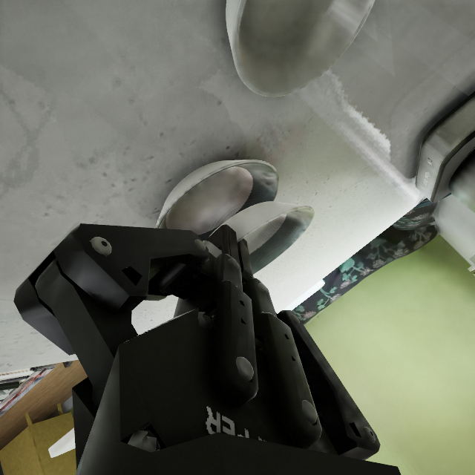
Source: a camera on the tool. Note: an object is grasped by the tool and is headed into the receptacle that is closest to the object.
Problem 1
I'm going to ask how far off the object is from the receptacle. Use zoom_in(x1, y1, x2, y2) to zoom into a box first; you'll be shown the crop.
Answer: zoom_in(150, 120, 360, 330)
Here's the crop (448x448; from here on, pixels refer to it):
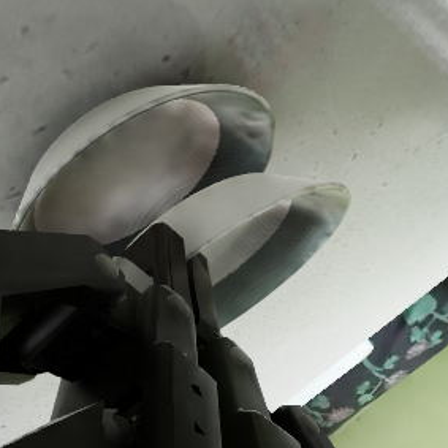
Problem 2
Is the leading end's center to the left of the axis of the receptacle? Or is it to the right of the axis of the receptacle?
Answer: right
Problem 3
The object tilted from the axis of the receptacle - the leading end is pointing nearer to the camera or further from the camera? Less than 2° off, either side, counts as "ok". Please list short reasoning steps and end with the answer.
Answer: If it were straight, the object would be seen about 66° from end-on
It's seen about 71° from end-on
Its tail end leans 71 - 66 = 5° further from the camera, so its leading end points nearer to the camera
Answer: nearer
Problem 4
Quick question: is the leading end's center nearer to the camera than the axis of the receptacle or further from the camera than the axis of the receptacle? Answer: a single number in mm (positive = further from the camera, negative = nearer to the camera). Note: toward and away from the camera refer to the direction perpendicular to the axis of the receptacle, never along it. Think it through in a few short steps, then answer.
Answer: Leading end at [186, 235], receptacle at [149, 205]
Gap along the axis ≈ 11.8 mm
Pushed straight in, it lands at [165, 205]
Its miss has a component of 9.5 px further from the camera
Scale that way ≈ 1.56 px/mm
Offset = 9.5 / 1.56 = 6.1 mm
Answer: 6.1
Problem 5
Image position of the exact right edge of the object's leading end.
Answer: [265, 178]
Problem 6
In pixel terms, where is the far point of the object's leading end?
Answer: [201, 258]
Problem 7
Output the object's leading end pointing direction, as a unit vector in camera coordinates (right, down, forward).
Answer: [-0.55, -0.78, 0.30]
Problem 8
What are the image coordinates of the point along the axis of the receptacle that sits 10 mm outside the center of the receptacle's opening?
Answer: [167, 230]
